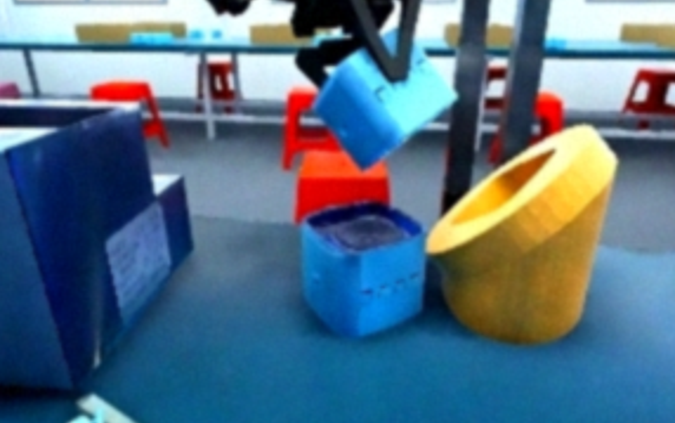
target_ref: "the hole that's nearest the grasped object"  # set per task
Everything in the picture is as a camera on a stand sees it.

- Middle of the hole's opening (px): [500, 188]
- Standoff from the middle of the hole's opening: 73 mm
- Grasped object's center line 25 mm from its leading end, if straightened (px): [387, 111]
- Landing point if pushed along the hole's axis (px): [471, 212]
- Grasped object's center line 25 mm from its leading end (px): [388, 110]
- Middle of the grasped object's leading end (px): [408, 137]
